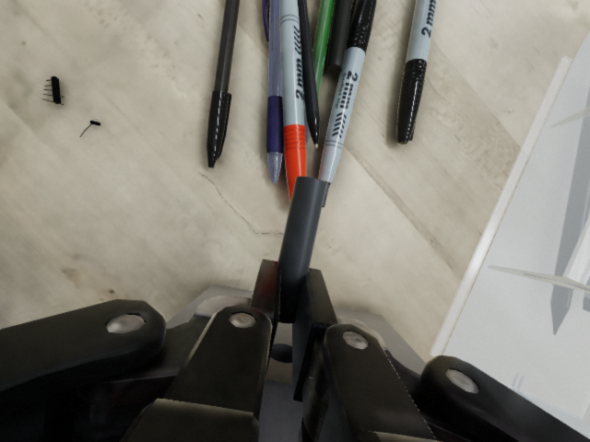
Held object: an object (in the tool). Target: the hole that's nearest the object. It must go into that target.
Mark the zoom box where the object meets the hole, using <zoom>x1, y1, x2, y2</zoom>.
<zoom>140, 150, 390, 400</zoom>
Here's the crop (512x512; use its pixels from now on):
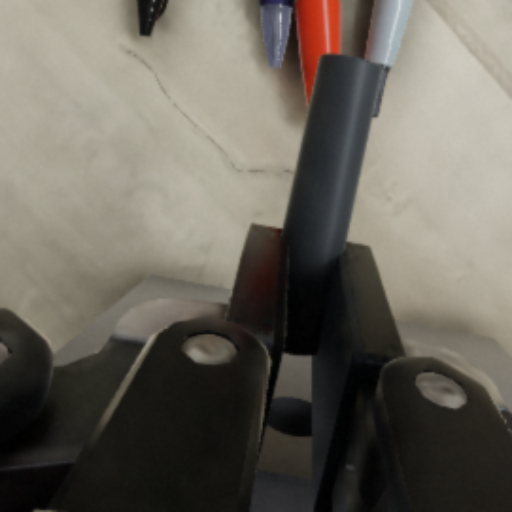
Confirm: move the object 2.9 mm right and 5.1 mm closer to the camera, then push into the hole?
No. That move goes the wrong way. Shift the object 2.9 mm right and 5.1 mm farther from the camera. Then push it straight in.
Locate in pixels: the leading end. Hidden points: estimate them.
[291, 341]
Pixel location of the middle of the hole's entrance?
[294, 415]
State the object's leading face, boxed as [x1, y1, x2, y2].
[259, 328, 323, 357]
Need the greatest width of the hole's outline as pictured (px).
69
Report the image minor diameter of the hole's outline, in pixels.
38
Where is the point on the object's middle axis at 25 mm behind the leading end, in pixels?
[321, 200]
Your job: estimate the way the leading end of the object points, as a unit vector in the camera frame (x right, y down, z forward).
[-0.21, 0.98, 0.00]
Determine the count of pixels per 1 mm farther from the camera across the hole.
3.0
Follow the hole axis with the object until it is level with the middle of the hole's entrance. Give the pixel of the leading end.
[275, 428]
